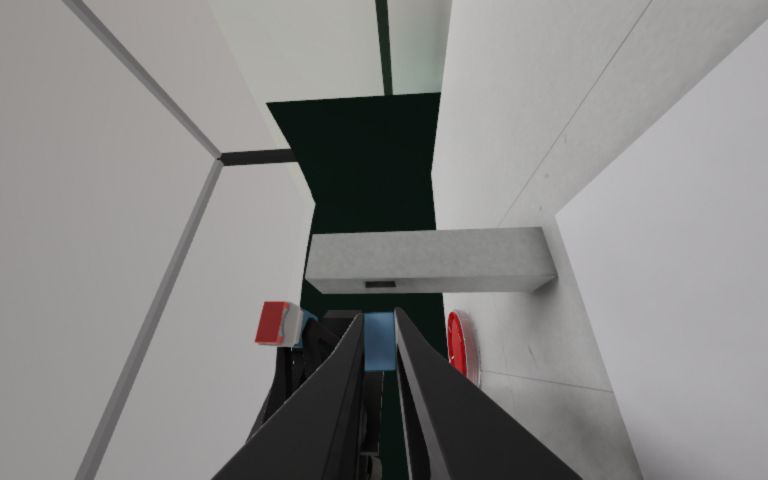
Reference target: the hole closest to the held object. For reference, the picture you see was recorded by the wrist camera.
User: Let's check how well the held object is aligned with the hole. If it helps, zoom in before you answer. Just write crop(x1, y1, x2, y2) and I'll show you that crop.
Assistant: crop(320, 260, 450, 390)
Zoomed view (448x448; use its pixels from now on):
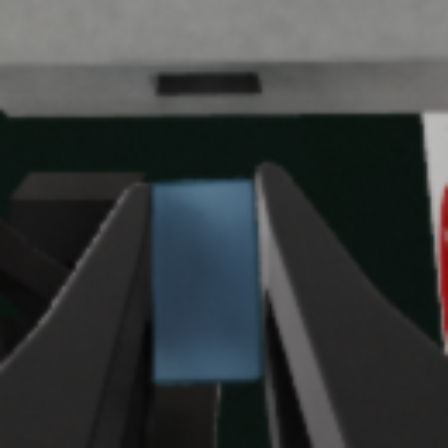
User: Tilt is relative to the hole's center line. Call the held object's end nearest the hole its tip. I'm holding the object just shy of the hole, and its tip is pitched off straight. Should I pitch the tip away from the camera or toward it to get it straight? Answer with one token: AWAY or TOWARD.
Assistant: AWAY
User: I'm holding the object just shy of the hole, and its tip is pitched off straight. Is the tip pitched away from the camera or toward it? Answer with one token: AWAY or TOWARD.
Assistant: TOWARD
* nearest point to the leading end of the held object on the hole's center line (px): [202, 179]
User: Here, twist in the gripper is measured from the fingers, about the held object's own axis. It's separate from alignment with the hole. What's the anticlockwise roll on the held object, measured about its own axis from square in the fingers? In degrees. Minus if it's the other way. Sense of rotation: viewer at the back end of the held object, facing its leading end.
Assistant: 6
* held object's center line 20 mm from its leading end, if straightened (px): [199, 347]
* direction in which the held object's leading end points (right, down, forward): [-0.03, -0.93, 0.37]
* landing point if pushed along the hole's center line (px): [206, 83]
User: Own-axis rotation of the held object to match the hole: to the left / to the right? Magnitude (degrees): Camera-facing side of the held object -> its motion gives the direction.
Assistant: 0°
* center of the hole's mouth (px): [205, 84]
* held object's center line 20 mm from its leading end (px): [207, 346]
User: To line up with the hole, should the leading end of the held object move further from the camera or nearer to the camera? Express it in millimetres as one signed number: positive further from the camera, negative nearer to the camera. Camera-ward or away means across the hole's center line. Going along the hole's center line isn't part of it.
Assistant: 0
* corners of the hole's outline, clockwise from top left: [145, 74], [258, 72], [262, 94], [156, 95]
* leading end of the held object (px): [203, 179]
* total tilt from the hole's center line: 7°
